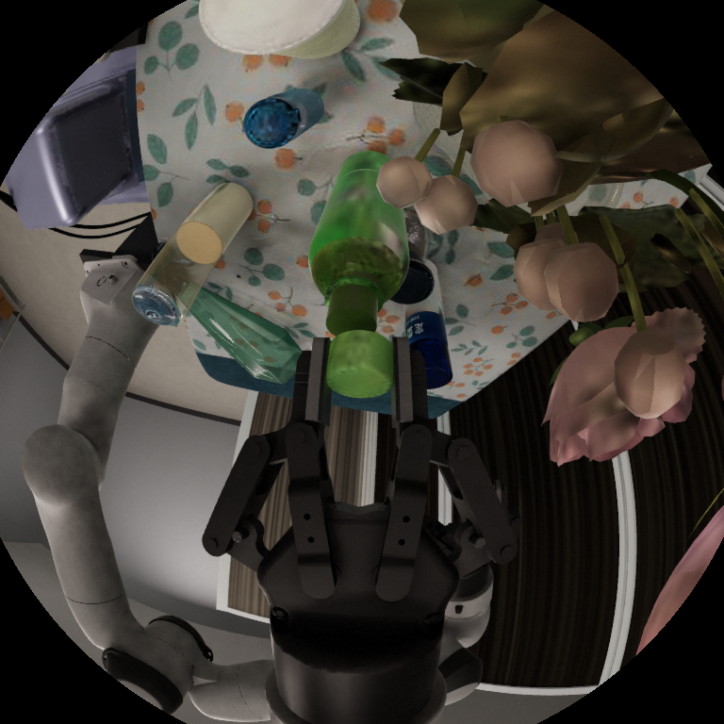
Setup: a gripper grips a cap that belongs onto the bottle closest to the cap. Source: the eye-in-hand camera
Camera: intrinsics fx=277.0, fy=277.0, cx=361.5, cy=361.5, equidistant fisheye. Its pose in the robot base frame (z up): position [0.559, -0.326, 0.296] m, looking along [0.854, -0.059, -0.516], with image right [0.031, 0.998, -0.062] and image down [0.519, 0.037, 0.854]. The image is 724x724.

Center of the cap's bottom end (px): (361, 349)
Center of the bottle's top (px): (351, 325)
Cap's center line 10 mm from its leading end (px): (360, 368)
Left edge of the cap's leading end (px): (329, 347)
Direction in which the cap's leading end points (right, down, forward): [0.06, -0.84, 0.54]
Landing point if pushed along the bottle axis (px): (363, 320)
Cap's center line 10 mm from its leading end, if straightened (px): (360, 368)
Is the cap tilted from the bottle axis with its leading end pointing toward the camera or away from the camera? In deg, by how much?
1 degree away
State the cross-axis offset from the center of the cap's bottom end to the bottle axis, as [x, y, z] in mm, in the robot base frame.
[4.4, -6.5, 0.0]
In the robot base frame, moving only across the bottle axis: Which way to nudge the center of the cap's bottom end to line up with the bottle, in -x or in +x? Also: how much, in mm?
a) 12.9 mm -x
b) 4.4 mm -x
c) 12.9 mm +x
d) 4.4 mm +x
d
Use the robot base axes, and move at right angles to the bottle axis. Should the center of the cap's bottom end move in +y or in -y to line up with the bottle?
-y
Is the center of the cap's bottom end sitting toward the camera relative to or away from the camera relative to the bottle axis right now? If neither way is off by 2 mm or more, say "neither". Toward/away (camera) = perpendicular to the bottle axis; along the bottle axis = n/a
Toward
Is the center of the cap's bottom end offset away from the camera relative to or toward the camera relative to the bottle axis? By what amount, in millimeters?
5.0 mm toward
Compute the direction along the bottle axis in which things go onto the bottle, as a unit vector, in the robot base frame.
[0.00, 0.00, -1.00]
